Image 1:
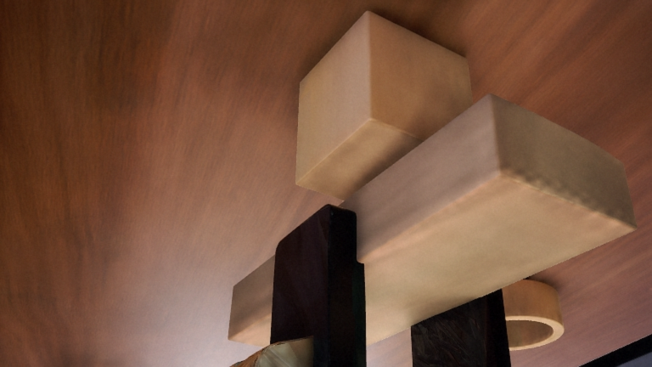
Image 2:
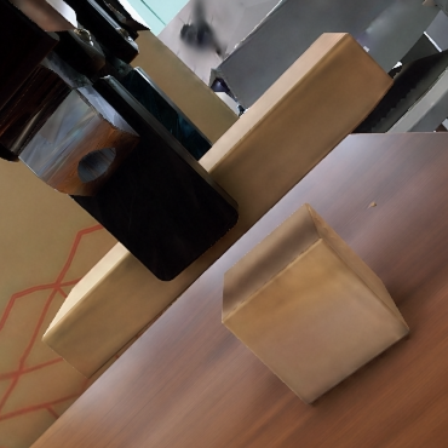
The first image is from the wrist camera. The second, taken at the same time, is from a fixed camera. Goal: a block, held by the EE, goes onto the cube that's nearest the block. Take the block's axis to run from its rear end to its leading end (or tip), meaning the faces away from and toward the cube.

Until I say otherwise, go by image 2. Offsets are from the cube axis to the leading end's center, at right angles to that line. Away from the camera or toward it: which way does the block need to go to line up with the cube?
away
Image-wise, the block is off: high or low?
Low
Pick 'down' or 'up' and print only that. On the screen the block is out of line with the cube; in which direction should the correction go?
up
